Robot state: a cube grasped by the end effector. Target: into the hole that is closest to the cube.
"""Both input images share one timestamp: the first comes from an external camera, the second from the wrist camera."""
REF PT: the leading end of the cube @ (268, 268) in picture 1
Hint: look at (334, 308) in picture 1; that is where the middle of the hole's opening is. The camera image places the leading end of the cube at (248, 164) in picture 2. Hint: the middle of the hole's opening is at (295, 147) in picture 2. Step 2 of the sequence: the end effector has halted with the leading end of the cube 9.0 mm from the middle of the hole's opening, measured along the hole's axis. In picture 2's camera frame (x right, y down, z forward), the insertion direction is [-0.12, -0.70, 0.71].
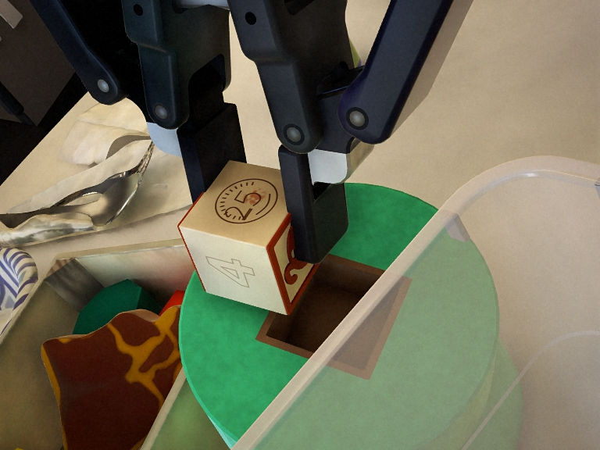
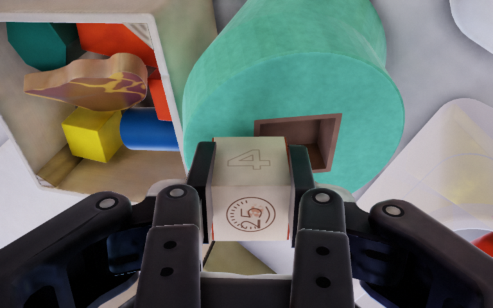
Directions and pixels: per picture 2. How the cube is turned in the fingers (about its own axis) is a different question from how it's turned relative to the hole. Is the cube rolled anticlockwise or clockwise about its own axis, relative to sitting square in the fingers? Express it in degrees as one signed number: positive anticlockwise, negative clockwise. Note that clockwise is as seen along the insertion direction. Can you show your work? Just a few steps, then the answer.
Across its leading end, its midline runs from (213, 164) to (284, 163)
Square in the fingers, that would run from (213, 164) to (284, 164)
So it's rolled about 1° anticlockwise
Answer: 1

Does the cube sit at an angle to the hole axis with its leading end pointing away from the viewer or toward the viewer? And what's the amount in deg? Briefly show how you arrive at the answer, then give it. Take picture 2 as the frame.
Leading end at (248, 164)
20 mm back along its center line: (249, 196)
If it were straight, that would be at (255, 201)
The difference has a component of 5.0 px toward the viewer
At about 1.66 px/mm, that's 5.0 / 1.66 = 3.0 mm
Its back end leans asin(3.0 / 20) = 9° that way, so its leading end points away from the viewer
Answer: away, 9°

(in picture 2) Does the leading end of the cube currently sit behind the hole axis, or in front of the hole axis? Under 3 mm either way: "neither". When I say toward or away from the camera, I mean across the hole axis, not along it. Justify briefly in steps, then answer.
Picture 2: leading end at (248, 164), hole at (295, 147)
Picture 1: leading end at (268, 268), hole at (334, 308)
Let g be the gap along the axis, d the offset away from picture 2's camera, and s the offset to the right in picture 2
s ≈ -20.9 mm
In picture 2 it looks 1.3 mm out along the axis: 0.71 g + 0.7 d + 0.05 s = 1.3
In picture 1 it looks 16.2 mm out along the axis: 0.48 g - 0.81 d - 0.34 s = 16.2
Solving: g = 9.1 mm, d = -5.9 mm
Answer: in front

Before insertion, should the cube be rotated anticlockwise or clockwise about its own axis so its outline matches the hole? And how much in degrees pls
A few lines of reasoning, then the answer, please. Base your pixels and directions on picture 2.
Across its leading end, its midline runs from (213, 164) to (284, 163)
Matched to the hole, that would run from (213, 164) to (284, 163)
So it's rolled about 0°
Answer: 0°
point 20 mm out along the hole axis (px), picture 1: (326, 275)
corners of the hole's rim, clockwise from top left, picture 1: (307, 253), (402, 282), (364, 370), (265, 335)
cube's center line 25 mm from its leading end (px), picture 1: (248, 211)
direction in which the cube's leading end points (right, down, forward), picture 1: [0.19, 0.69, 0.70]
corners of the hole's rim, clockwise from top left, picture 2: (259, 123), (336, 117), (326, 168), (258, 174)
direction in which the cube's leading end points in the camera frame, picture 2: [0.00, -0.60, 0.80]
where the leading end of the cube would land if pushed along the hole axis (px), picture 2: (246, 149)
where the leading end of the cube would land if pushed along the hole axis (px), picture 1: (273, 283)

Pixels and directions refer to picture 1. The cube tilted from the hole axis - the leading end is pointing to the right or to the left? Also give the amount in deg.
0°

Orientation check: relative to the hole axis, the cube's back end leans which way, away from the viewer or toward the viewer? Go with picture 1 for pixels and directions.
away

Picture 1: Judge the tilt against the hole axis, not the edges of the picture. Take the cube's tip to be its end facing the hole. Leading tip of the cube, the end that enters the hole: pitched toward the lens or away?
Toward the lens
